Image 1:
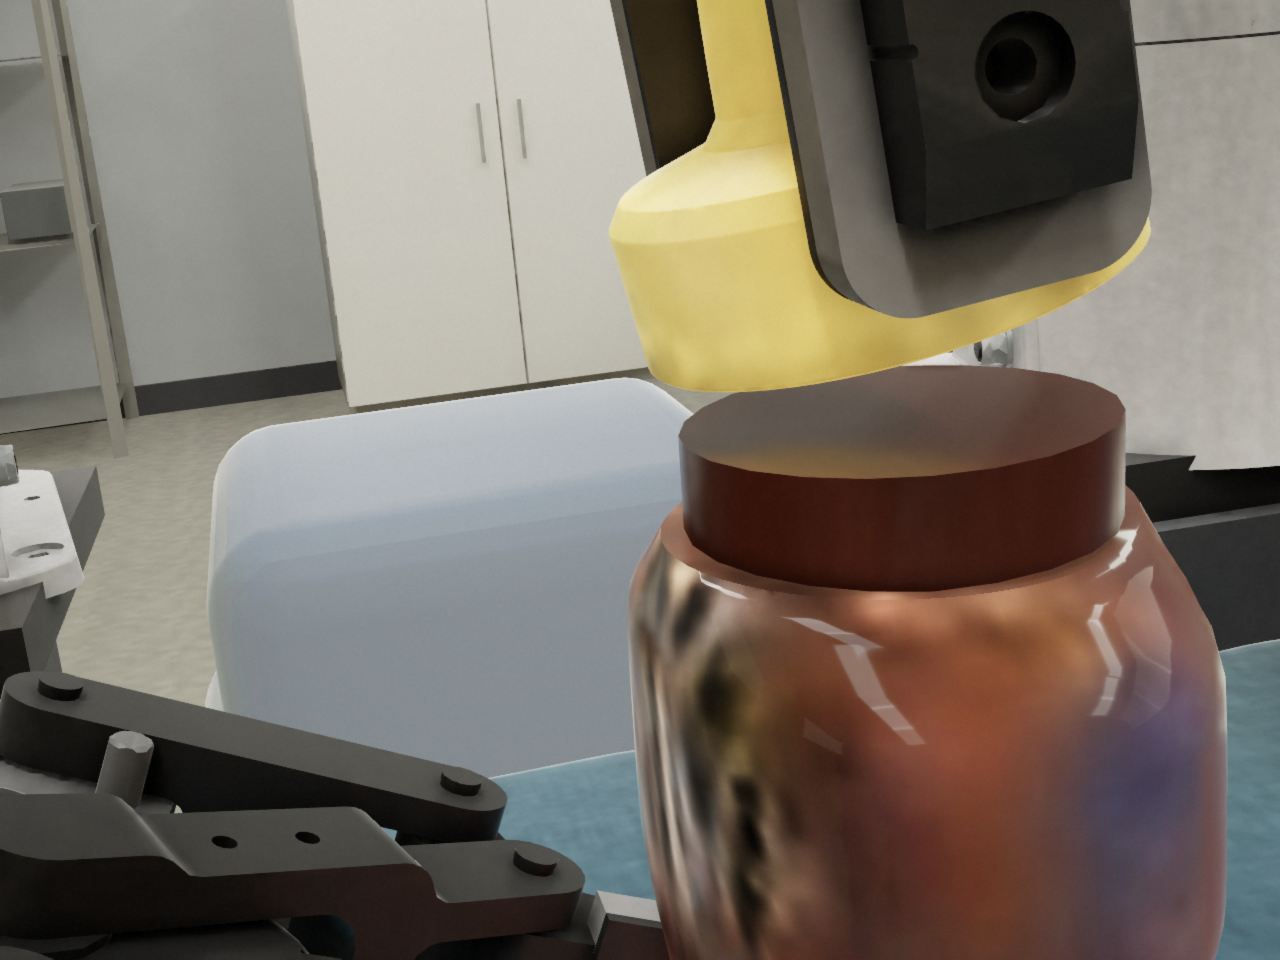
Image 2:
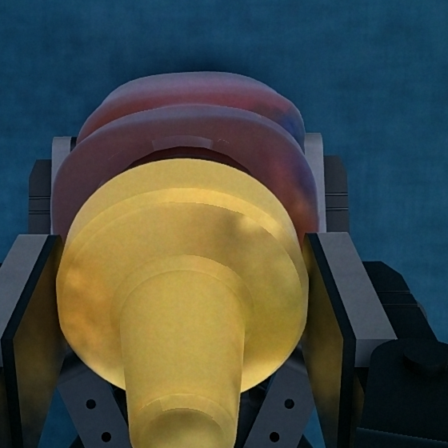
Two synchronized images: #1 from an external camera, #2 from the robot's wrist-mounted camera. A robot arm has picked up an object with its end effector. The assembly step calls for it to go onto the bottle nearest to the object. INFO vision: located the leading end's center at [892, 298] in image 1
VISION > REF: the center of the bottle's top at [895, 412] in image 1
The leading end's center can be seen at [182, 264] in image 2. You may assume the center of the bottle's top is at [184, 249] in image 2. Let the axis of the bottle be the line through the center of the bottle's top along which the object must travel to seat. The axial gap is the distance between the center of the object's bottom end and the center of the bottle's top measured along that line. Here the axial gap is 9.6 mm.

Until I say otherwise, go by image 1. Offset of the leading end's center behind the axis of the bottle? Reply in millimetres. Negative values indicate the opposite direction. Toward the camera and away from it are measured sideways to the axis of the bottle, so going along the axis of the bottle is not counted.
0

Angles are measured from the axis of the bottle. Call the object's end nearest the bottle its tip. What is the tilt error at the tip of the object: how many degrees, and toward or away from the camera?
5.2° away from the camera

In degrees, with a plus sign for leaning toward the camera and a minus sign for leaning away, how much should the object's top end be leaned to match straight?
-5.2°

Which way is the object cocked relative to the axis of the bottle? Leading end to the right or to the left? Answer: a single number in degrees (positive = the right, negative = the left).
+13.0

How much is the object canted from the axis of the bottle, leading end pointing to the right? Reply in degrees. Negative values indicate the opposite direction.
+13.0
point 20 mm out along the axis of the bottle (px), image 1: [883, 171]
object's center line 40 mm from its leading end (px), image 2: [181, 425]
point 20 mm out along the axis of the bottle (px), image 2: [183, 286]
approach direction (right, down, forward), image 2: [0.04, -0.23, 0.97]
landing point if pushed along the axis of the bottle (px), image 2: [182, 247]
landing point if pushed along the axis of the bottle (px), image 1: [897, 411]

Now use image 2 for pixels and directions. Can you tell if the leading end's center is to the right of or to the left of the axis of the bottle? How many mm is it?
0 mm

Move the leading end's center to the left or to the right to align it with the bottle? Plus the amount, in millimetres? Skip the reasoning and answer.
0 mm
